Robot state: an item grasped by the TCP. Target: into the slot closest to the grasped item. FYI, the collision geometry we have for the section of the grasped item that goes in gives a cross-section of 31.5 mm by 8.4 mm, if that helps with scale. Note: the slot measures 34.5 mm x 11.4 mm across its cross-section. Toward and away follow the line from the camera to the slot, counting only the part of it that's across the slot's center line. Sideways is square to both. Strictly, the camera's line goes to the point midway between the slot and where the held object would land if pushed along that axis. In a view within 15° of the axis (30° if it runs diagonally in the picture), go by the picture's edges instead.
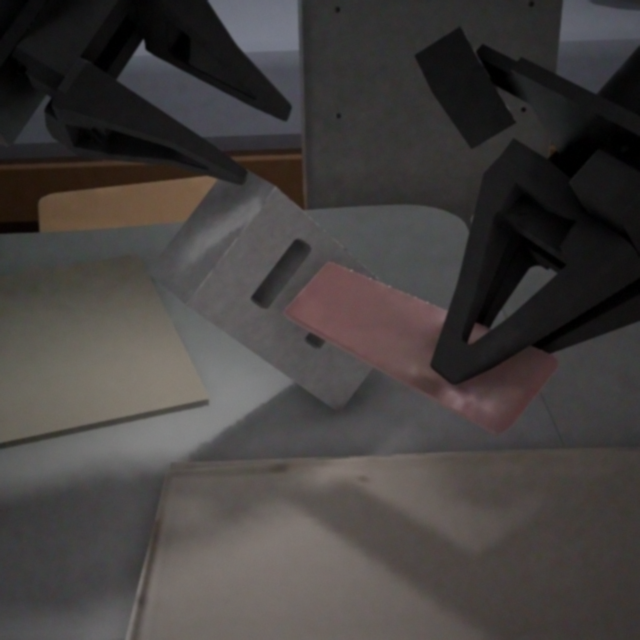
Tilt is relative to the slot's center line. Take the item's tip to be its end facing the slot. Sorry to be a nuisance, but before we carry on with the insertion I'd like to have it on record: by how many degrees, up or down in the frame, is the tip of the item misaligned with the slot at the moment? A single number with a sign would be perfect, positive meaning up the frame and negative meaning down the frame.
-7°

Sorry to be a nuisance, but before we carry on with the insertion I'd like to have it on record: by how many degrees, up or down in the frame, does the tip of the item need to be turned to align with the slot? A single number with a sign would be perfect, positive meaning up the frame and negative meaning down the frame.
+7°

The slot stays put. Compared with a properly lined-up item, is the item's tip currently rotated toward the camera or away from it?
The tip is rotated 8° toward the camera.

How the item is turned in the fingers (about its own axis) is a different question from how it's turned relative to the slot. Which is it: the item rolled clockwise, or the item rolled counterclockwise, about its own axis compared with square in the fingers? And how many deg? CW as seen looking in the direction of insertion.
clockwise, 12°

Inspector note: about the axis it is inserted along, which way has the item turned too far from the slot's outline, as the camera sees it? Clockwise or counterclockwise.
clockwise

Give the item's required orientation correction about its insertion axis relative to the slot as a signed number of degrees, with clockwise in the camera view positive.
-13°
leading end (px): [306, 289]
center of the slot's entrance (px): [281, 273]
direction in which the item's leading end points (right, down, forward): [-0.69, -0.35, 0.63]
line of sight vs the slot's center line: 39°
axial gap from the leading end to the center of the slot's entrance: 20.0 mm
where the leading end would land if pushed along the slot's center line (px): [281, 271]
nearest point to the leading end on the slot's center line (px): [306, 290]
